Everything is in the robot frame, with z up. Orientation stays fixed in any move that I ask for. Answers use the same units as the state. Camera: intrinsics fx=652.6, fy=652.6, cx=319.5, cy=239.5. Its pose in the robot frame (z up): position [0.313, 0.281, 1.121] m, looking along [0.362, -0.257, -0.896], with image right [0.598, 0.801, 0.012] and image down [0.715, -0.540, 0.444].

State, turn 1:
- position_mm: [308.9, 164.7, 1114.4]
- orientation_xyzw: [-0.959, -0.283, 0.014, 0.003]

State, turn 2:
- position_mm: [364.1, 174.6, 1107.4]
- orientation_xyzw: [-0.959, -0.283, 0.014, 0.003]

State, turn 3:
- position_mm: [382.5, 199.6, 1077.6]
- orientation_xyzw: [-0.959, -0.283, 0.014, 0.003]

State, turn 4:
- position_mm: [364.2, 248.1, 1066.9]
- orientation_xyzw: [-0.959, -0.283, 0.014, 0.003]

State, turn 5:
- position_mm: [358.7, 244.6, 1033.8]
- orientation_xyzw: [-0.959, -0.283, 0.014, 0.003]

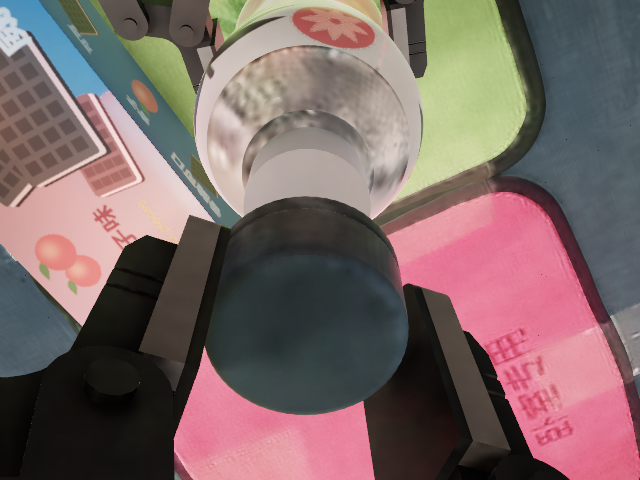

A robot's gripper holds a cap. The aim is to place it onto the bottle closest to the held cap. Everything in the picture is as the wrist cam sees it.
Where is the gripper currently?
[358.7, 244.6, 1033.8]
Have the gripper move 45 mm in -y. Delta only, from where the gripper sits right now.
[0.0, -45.0, 0.0]
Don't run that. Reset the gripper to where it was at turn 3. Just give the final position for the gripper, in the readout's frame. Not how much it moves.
[382.5, 199.6, 1077.6]
